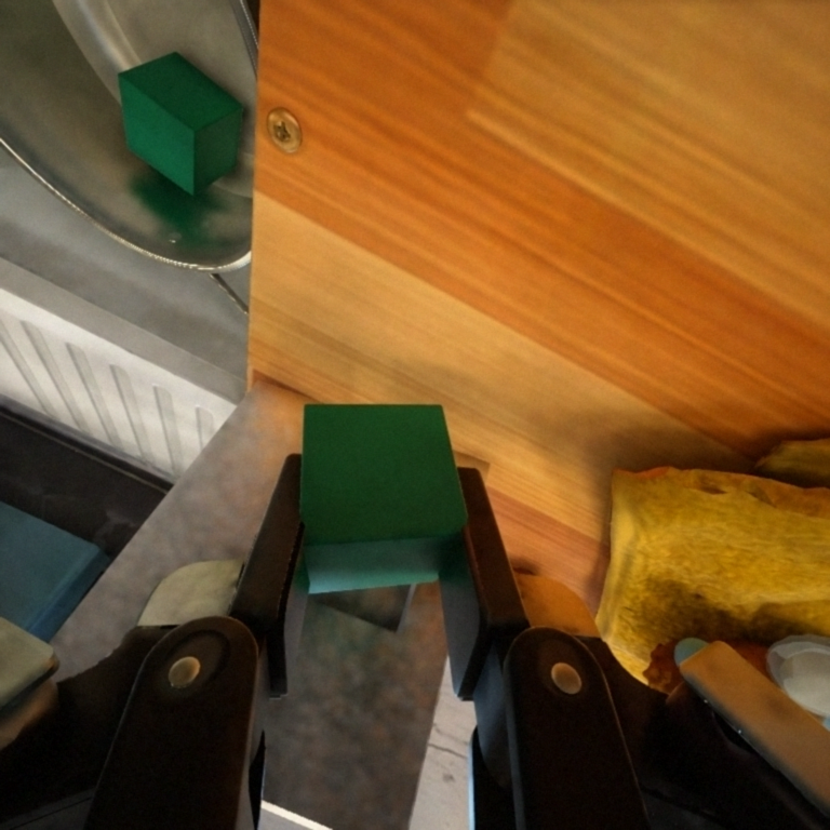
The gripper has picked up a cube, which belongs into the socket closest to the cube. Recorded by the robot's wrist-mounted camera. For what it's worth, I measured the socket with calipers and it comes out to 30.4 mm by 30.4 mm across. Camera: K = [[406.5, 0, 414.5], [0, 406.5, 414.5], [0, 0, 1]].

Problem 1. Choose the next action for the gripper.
Roll the cube 25° clockwise, as seen from its tail end. Move the cube 0.6 mm right and 2.4 mm closer to the camera. Then push it straight in.

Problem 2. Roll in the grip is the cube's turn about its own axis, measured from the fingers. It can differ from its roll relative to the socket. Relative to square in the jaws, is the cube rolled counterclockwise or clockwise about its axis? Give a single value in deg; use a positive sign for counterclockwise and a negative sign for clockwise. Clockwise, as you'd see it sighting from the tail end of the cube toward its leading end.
8
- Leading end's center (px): [368, 525]
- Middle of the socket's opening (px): [365, 552]
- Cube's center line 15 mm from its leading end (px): [374, 497]
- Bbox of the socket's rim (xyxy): [282, 484, 435, 635]
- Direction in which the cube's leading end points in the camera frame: [-0.18, 0.61, 0.77]
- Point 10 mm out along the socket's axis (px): [368, 538]
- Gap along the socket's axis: 12.3 mm
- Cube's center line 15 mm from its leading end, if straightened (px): [373, 498]
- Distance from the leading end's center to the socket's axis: 2.5 mm
